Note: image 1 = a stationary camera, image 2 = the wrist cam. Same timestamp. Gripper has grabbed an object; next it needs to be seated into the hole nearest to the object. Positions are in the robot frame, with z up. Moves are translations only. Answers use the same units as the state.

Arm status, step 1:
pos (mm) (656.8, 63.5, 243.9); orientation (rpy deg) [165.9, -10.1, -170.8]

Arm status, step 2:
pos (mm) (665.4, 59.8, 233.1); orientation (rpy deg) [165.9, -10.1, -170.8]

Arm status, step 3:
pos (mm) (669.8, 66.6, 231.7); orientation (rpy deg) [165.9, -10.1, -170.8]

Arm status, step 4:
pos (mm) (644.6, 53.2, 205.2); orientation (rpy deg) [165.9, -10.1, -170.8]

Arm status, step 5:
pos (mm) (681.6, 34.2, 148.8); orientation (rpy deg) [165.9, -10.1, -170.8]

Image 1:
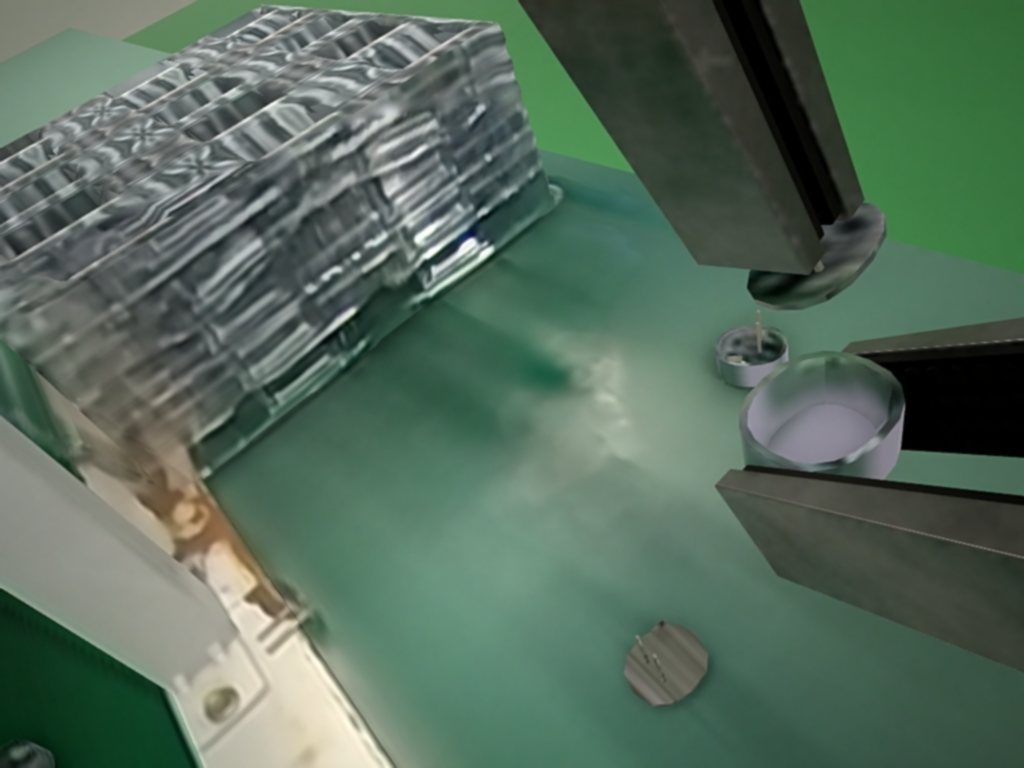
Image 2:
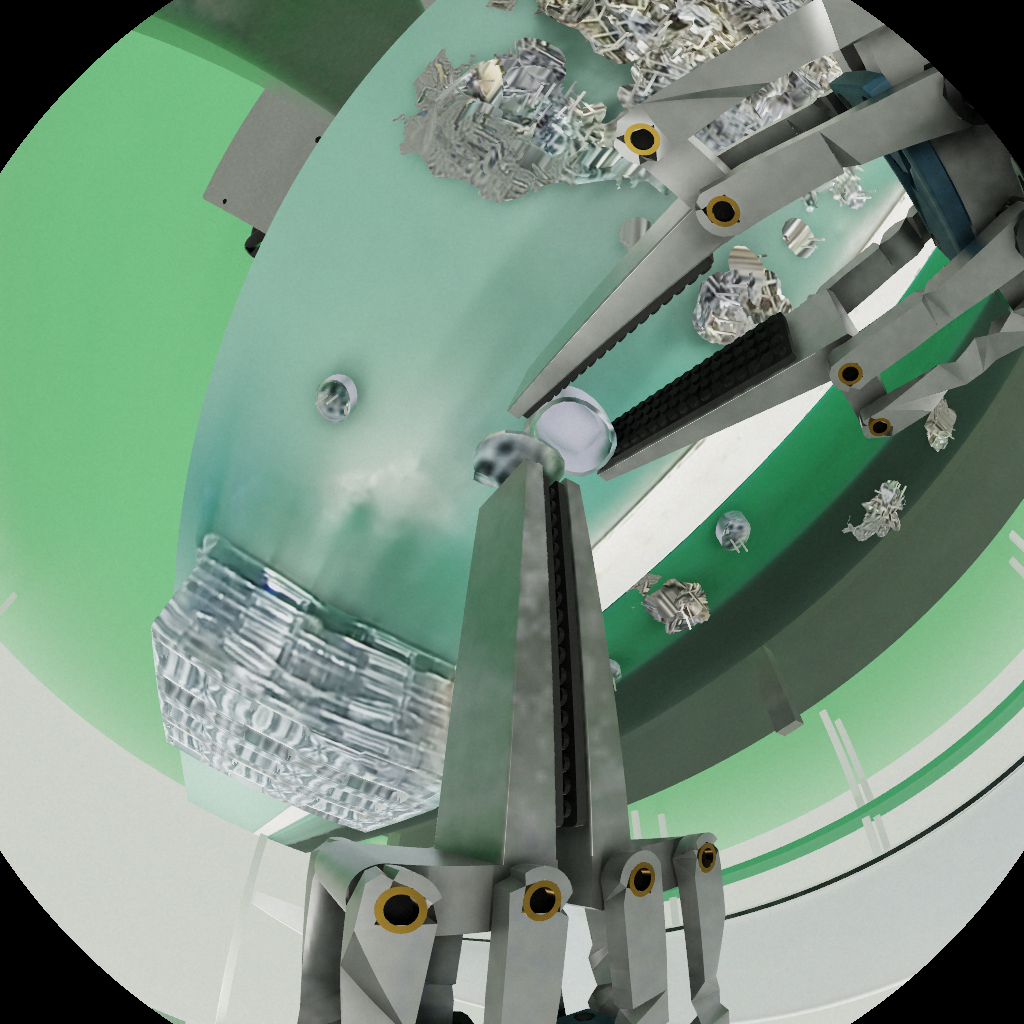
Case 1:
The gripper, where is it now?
(681.6, 34.2, 148.8)

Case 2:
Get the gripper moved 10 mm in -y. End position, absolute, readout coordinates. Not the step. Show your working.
Now at (681.6, 34.2, 148.8)
Move by (0.0, -10.0, 0.0)
x: 681.6 + 0.0 = 681.6
y: 34.2 - 10.0 = 24.2
z: 148.8 + 0.0 = 148.8
So: (681.6, 24.2, 148.8)

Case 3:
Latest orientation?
[165.9, -10.1, -170.8]

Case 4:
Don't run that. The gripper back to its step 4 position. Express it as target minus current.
(-37.0, 19.0, 56.4)
